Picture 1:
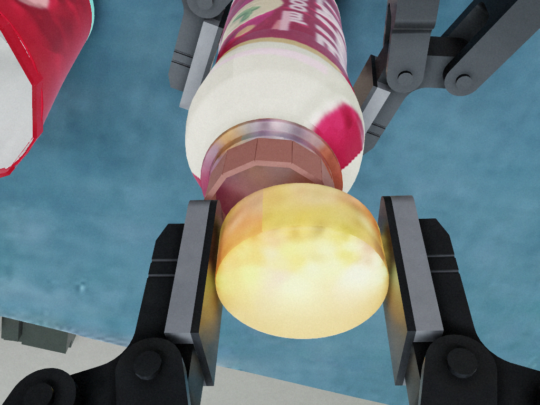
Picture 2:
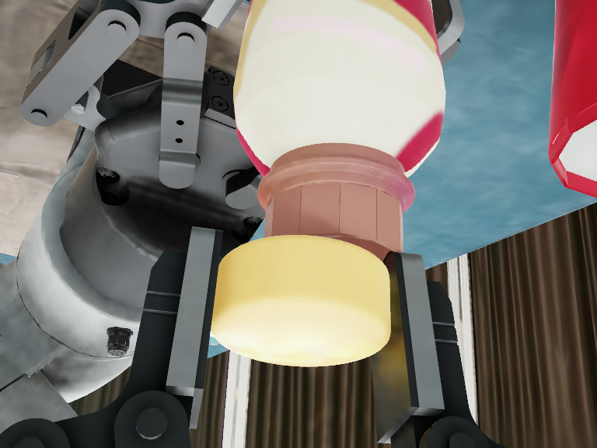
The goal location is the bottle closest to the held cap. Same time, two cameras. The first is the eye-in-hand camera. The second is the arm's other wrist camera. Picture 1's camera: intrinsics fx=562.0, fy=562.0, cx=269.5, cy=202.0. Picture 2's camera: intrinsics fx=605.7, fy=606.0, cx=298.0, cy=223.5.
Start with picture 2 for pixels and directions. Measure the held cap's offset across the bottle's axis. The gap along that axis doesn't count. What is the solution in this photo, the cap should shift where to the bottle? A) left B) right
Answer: B

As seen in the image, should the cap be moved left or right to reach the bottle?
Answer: Right

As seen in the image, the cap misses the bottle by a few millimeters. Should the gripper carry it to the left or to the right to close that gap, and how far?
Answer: To the right, 6.3 mm

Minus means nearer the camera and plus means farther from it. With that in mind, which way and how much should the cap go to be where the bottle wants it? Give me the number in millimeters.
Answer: +4.8 mm

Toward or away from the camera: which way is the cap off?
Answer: Toward the camera

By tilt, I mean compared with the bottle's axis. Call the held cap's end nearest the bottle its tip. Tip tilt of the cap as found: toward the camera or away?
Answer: As found, the tip is tilted 7° away from the camera.
